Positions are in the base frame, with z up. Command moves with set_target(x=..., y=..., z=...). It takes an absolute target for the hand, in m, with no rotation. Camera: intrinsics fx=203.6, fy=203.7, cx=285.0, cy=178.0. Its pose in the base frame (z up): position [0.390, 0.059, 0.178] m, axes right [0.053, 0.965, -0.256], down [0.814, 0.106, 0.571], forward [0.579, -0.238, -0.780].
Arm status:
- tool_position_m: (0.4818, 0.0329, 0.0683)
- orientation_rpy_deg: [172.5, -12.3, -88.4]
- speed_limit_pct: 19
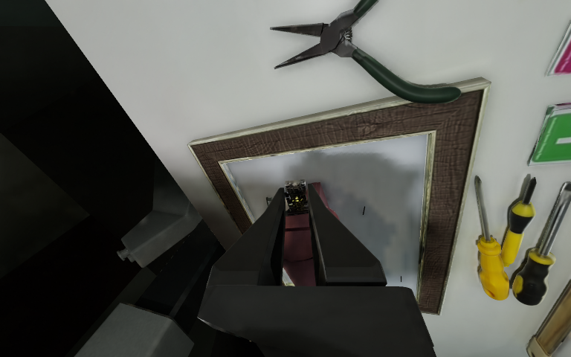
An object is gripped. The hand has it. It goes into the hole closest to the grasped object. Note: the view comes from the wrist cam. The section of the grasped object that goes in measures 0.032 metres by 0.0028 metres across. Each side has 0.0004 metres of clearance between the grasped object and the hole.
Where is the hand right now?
(0.4818, 0.0329, 0.0683)
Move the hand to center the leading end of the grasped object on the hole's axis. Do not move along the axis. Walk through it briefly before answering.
Now at (0.4818, 0.0329, 0.0683)
Move by (0.0004, -0.0012, 0.0056)
x: 0.4818 + 0.0004 = 0.4822
y: 0.0329 - 0.0012 = 0.0317
z: 0.0683 + 0.0056 = 0.0739
Answer: set_target(x=0.4822, y=0.0317, z=0.0739)
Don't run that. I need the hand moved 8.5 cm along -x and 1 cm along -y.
set_target(x=0.3968, y=0.0229, z=0.0683)
